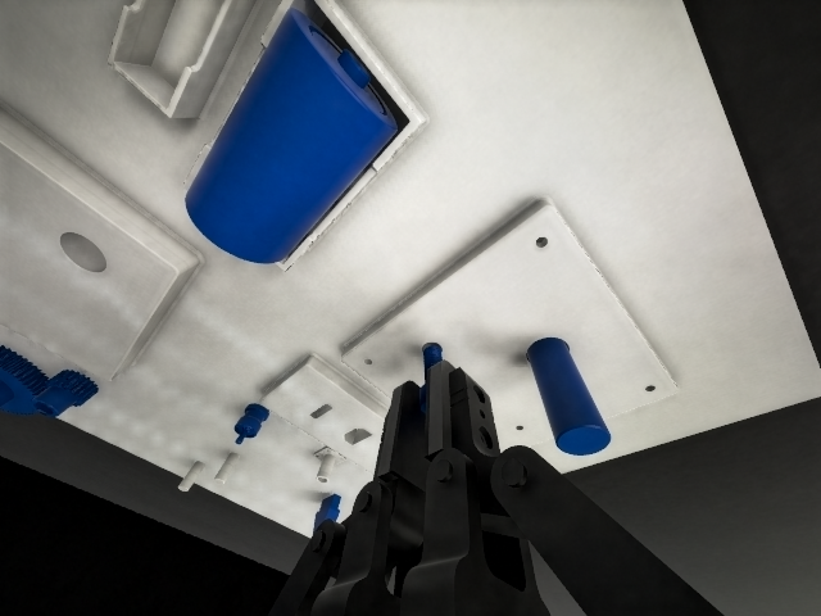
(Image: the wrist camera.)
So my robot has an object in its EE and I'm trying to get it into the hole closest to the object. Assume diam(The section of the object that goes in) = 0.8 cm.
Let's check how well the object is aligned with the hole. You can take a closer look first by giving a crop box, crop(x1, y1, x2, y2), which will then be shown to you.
crop(380, 300, 510, 430)
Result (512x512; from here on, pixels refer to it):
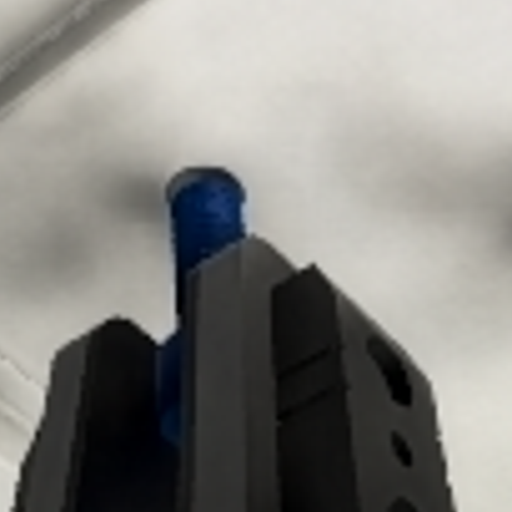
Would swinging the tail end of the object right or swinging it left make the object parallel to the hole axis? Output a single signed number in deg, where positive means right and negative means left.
-7
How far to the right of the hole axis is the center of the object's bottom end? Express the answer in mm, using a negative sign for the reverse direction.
0.2
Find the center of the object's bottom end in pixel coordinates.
[205, 202]
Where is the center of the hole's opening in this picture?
[204, 196]
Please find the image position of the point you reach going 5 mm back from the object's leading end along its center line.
[208, 237]
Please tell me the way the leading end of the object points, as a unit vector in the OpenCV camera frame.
[-0.01, -0.64, 0.77]
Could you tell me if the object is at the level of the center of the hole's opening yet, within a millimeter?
yes
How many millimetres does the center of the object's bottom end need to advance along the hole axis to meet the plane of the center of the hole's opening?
0.9 mm
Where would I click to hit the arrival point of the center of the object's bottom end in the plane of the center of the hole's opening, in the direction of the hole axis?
[206, 197]
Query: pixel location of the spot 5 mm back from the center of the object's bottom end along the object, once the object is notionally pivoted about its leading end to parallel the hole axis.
[203, 233]
